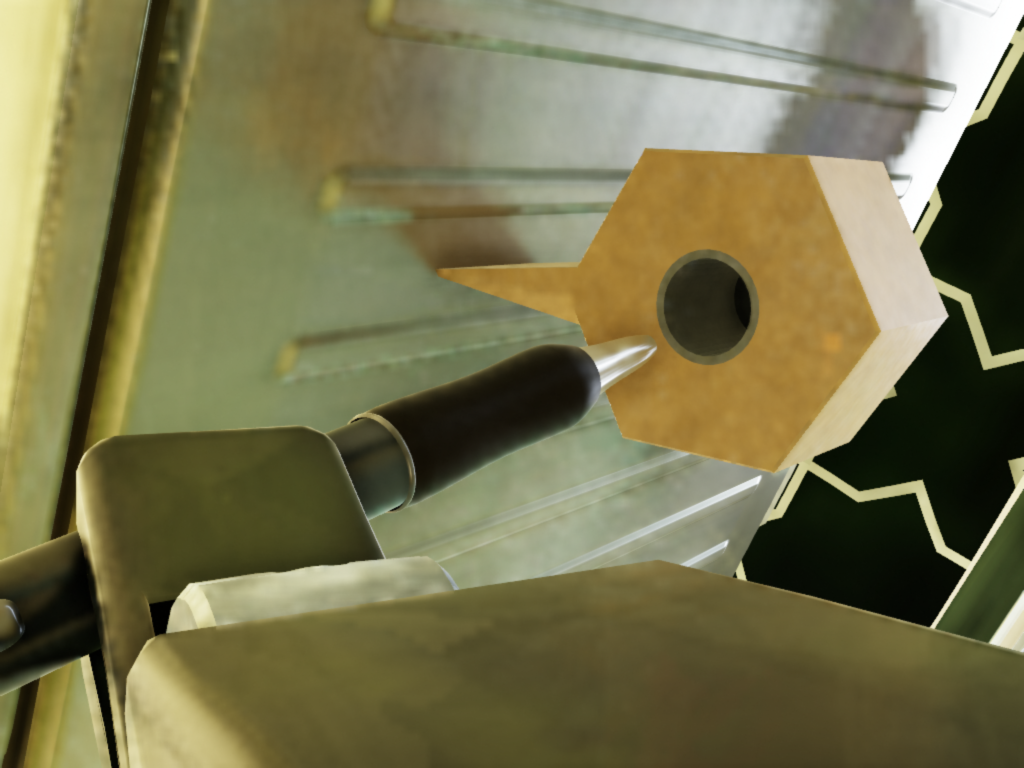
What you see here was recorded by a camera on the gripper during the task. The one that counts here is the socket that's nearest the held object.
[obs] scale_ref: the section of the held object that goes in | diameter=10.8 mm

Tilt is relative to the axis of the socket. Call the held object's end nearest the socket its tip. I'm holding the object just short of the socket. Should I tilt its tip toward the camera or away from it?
Away from the camera.
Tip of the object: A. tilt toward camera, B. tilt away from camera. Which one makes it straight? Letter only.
B
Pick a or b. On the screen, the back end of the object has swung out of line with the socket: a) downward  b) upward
a
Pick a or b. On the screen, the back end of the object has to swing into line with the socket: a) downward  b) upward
b
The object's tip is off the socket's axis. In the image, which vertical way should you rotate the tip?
Down
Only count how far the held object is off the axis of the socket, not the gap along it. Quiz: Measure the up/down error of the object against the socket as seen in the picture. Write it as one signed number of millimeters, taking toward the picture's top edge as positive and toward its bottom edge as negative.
-3.9 mm
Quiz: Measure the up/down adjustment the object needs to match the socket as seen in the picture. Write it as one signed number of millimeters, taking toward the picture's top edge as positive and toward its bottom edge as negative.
+3.9 mm
